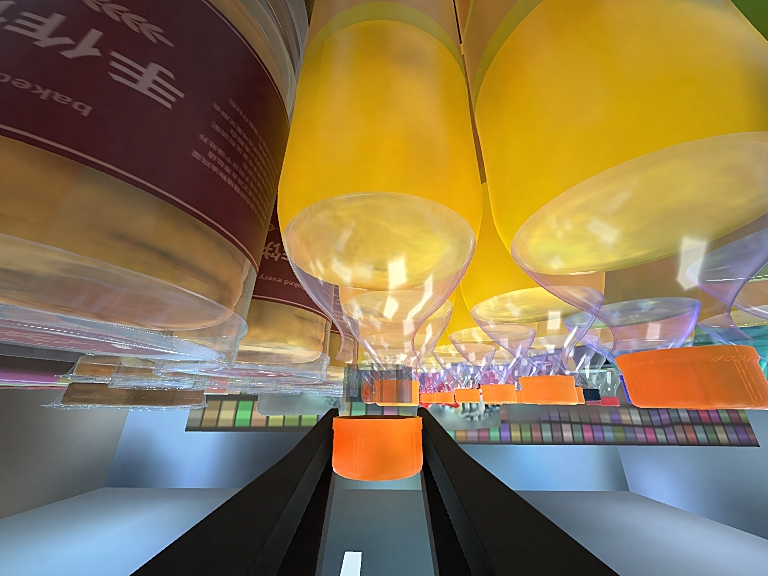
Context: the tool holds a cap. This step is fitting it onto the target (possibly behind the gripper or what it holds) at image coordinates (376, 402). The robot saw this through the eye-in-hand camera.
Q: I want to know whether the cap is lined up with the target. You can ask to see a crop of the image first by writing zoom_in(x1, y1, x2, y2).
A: zoom_in(300, 380, 450, 530)
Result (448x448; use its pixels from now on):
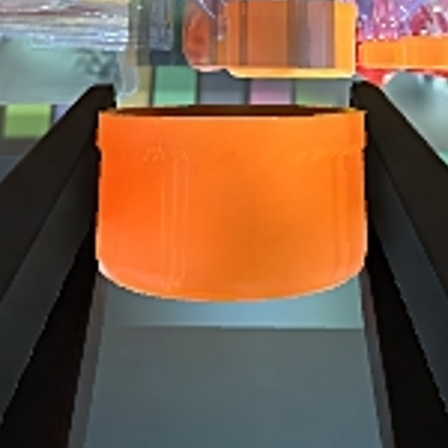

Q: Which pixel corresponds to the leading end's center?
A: (232, 110)

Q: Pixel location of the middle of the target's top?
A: (229, 67)

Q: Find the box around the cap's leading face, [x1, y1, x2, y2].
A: [98, 104, 365, 118]

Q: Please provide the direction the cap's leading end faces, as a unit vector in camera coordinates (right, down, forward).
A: [0.00, -0.92, 0.38]

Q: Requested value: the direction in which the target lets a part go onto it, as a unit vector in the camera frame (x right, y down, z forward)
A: [0.01, -0.92, 0.38]

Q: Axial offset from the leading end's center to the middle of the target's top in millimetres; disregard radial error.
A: 4.7 mm

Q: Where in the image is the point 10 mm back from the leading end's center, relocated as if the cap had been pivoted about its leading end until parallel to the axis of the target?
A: (230, 206)
